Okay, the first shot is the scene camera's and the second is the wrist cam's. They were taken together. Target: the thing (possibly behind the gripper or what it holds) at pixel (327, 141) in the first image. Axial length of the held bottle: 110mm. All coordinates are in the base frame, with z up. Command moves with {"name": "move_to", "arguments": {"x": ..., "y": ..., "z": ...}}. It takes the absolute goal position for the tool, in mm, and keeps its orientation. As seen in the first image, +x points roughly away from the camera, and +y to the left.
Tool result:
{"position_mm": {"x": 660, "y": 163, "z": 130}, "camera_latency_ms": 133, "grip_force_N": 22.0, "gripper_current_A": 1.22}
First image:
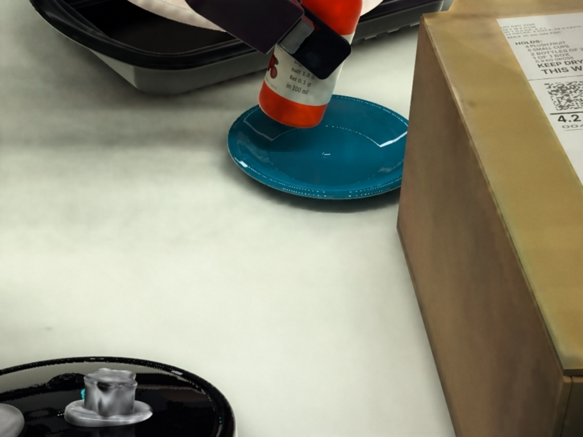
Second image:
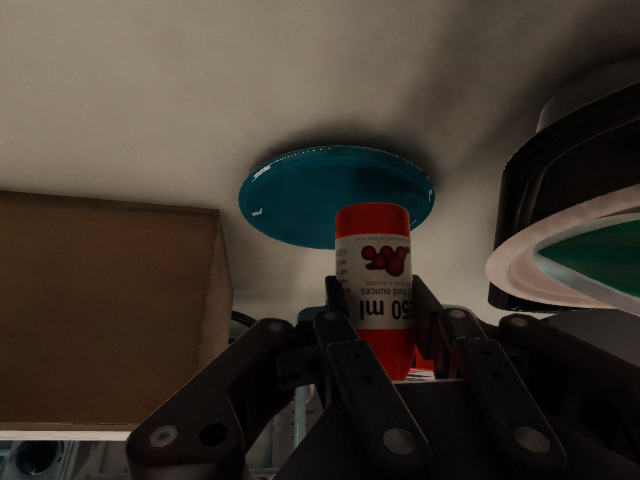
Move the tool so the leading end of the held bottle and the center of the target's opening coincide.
{"name": "move_to", "arguments": {"x": 650, "y": 143, "z": 122}}
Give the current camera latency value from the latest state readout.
133 ms
